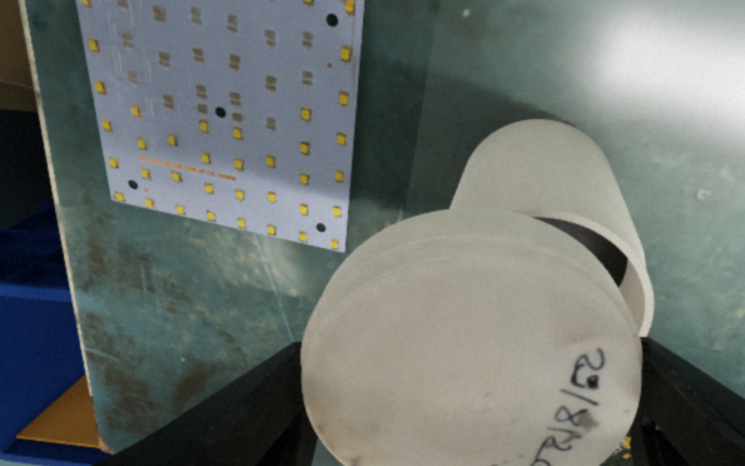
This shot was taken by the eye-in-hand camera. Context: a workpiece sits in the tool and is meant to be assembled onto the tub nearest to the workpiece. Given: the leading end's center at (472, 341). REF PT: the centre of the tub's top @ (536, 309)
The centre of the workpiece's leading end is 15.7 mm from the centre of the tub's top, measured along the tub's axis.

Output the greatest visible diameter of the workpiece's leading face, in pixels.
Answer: 307

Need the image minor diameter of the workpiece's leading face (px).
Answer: 239

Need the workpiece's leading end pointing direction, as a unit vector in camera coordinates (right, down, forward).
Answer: [0.00, -0.42, 0.91]

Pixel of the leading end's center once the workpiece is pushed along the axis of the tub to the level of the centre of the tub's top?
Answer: (480, 295)

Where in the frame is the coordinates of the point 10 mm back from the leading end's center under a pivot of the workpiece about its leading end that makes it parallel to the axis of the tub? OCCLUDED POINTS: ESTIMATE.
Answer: (465, 379)

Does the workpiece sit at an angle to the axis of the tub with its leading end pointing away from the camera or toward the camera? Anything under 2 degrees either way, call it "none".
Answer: none

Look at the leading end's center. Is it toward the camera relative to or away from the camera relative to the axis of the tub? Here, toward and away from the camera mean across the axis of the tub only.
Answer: Toward

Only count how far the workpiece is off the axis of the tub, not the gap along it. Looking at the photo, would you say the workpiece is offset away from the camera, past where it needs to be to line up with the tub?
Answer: No

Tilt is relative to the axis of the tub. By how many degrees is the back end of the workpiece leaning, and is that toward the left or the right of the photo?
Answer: 7°, toward the right.
